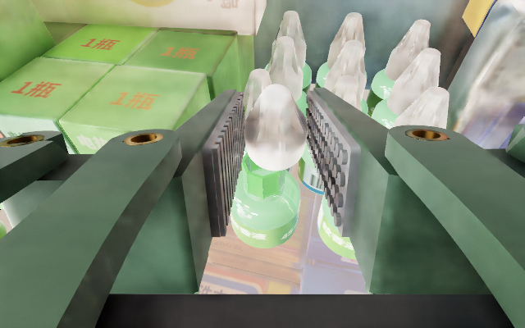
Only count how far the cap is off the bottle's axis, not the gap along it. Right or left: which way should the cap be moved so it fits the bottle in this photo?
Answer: left
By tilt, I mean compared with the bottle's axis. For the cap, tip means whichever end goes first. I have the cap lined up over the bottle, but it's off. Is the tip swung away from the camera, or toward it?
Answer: Away from the camera.
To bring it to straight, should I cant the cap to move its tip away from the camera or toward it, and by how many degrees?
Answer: Tip toward the camera, 23°
